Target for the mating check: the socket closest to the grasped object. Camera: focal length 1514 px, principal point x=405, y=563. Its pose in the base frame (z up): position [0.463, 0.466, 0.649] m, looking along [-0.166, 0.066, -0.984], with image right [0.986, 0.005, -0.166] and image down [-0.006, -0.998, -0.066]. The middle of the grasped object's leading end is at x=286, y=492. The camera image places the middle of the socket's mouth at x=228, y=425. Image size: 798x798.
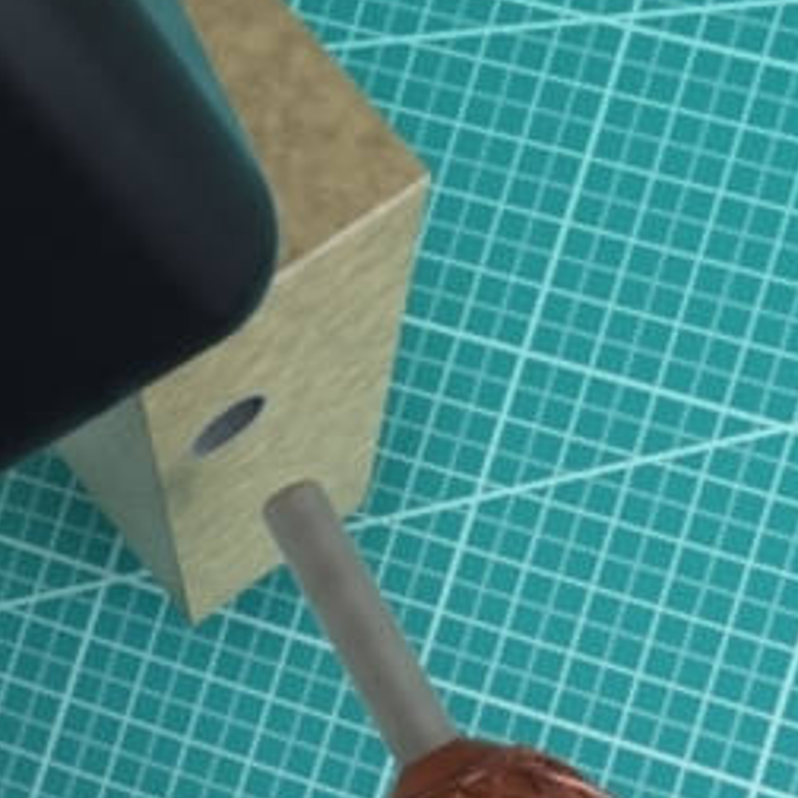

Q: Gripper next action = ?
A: Swing the grasped object's rear end 9° right, pivoting on its leading end. Move the grasped object 3.8 mm away from the camera. Then guide it straight in.
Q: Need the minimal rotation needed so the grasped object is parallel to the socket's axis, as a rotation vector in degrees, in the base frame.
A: [-1, 0, 9]
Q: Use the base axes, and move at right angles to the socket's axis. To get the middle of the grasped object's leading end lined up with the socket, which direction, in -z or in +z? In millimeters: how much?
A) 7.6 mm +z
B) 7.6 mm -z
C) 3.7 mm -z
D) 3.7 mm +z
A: C
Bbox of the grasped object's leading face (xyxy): [256, 474, 316, 509]
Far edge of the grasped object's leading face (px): x=291, y=497
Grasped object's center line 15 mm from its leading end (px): x=361, y=627
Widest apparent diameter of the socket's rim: 88 px
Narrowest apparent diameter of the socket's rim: 26 px
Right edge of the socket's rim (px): x=264, y=397
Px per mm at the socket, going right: 10.0
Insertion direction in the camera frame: [-0.61, -0.77, 0.16]
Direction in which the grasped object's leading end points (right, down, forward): [-0.48, -0.87, 0.13]
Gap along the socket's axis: 10.0 mm
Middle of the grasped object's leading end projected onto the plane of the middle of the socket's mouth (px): x=224, y=413
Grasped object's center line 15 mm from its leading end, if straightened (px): x=382, y=613
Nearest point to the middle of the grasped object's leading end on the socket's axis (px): x=289, y=502
